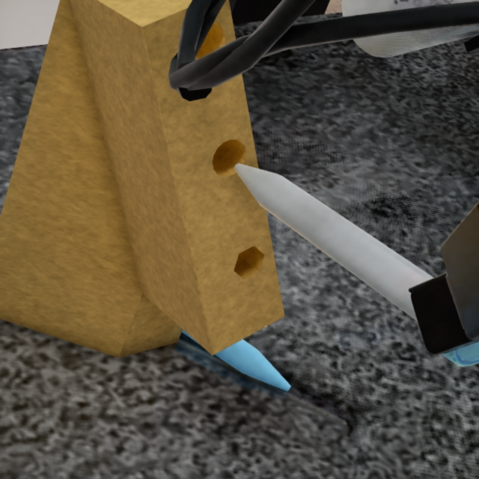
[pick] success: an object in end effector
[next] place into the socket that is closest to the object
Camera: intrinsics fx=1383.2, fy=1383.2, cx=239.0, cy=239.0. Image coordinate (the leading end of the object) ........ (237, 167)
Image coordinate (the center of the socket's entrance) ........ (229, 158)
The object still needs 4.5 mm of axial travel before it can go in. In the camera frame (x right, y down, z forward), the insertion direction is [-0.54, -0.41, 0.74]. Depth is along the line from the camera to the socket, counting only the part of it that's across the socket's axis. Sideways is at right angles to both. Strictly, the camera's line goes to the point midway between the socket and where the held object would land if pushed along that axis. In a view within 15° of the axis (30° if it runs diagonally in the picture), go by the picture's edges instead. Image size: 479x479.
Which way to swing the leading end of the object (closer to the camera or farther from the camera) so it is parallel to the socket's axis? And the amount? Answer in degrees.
1° farther

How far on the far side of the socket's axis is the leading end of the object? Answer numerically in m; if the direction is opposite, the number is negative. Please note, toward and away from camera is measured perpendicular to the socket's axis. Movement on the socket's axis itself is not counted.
0.002

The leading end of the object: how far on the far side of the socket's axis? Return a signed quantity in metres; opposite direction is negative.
0.002

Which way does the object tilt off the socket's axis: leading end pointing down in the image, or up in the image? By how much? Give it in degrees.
1° up
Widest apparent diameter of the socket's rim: 40 px
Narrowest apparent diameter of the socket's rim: 30 px
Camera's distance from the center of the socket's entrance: 51.6 cm
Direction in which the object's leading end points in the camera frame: [-0.55, -0.42, 0.72]
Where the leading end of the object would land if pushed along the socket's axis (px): (231, 162)
